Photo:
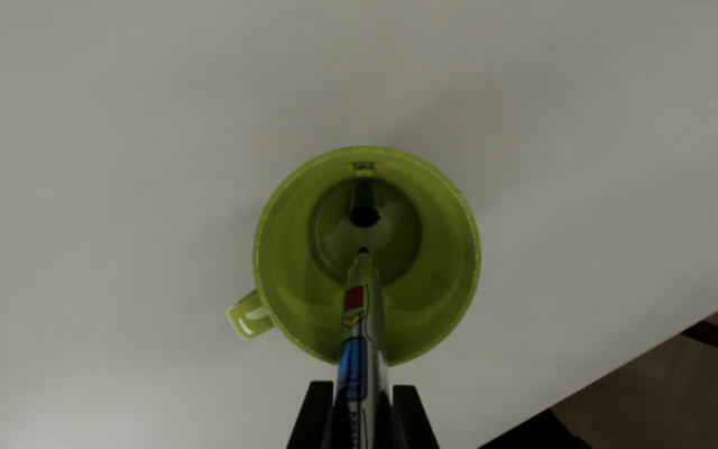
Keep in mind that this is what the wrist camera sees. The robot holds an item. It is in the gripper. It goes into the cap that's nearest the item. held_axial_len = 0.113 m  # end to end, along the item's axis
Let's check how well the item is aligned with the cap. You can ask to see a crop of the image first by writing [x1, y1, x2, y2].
[280, 190, 410, 320]
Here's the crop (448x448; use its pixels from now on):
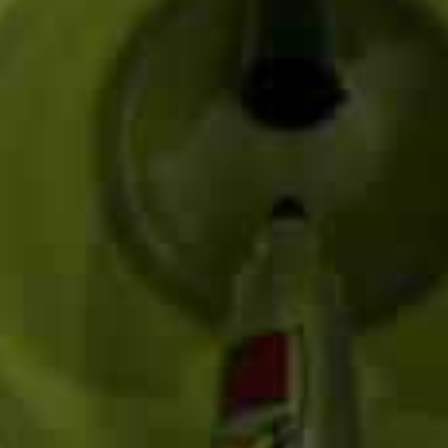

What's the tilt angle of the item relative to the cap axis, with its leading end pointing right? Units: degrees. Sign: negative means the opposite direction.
0

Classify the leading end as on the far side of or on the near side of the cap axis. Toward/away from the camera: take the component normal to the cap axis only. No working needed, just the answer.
far side
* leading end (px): (288, 202)
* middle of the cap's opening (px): (290, 93)
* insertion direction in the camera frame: [0.02, -0.64, 0.77]
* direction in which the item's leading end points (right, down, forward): [0.02, -0.64, 0.77]
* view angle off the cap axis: 38 degrees
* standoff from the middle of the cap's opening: 24.5 mm
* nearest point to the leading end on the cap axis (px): (289, 193)
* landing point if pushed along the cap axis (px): (289, 102)
